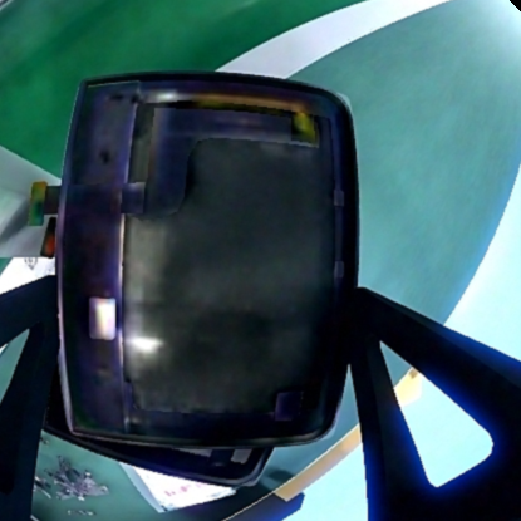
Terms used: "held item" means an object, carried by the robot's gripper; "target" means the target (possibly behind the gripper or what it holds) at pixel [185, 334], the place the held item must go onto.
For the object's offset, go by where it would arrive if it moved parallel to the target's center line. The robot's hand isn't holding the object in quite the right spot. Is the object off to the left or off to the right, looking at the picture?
It's off to the right.
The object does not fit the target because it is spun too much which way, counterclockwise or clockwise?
counterclockwise
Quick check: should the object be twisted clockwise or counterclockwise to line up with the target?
clockwise
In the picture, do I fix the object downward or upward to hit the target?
Fix it downward in the picture.
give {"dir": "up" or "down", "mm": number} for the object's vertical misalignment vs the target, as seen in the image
{"dir": "up", "mm": 24}
